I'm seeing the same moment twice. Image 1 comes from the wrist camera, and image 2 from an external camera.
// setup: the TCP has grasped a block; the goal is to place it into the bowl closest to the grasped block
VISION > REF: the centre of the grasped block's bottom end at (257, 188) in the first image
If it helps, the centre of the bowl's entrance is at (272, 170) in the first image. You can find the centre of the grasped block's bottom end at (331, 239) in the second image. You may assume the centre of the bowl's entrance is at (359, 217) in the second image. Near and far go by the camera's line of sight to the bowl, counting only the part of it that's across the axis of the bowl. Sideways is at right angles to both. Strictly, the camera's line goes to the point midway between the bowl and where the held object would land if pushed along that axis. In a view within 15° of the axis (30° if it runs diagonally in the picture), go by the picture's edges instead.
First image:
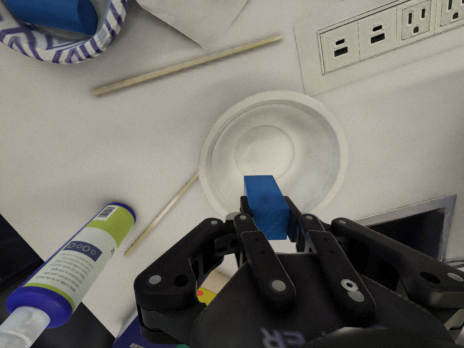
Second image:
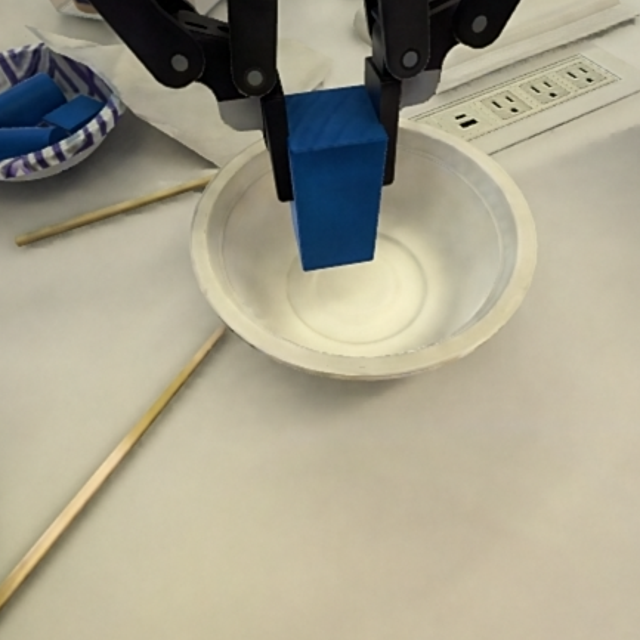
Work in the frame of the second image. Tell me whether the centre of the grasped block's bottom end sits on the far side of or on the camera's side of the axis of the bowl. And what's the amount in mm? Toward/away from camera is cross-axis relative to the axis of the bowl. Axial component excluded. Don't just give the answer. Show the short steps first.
The second image: leading end at (331, 239), bowl at (359, 217)
The first image: leading end at (257, 188), bowl at (272, 170)
Let g be the gap along the axis, d the offset away from the second image's camera, and s the offset to the right in the second image
s ≈ -12.1 mm
In the second image it looks -9.8 mm out along the axis: 0.68 g + 0.73 d + 0.03 s = -9.8
In the first image it looks 8.5 mm out along the axis: 0.44 g - 0.66 d + 0.61 s = 8.5
Solving: g = 7.0 mm, d = -19.4 mm
Final answer: Camera's side, 19.4 mm
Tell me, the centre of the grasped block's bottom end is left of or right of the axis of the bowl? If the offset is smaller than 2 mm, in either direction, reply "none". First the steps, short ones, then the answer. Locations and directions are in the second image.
Leading end at (331, 239), bowl at (359, 217)
Gap along the axis ≈ 7.0 mm
Pushed straight in, it lands at (331, 250)
Its miss has a component of 27.0 px left
Scale that way ≈ 2.23 px/mm
Offset = 27.0 / 2.23 = 12.1 mm
Final answer: Left
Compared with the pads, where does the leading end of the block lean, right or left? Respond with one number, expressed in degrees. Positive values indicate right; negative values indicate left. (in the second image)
-1
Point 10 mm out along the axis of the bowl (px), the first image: (275, 174)
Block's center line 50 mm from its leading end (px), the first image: (266, 216)
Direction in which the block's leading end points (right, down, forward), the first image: [-0.02, -0.40, 0.92]
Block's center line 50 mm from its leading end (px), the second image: (330, 142)
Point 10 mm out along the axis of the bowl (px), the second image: (360, 202)
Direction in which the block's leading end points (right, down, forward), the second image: [0.03, 0.56, 0.83]
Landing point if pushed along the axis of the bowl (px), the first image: (256, 184)
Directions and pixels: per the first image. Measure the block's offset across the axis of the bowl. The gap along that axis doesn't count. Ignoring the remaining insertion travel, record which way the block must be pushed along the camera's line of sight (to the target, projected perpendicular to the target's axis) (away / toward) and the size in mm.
Toward, 8.5 mm
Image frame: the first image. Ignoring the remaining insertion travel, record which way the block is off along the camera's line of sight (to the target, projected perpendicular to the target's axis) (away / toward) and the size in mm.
Away, 8.5 mm
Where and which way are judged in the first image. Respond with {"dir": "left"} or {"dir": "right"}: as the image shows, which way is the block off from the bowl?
{"dir": "left"}
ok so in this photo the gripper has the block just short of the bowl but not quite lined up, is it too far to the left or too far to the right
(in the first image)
too far to the left
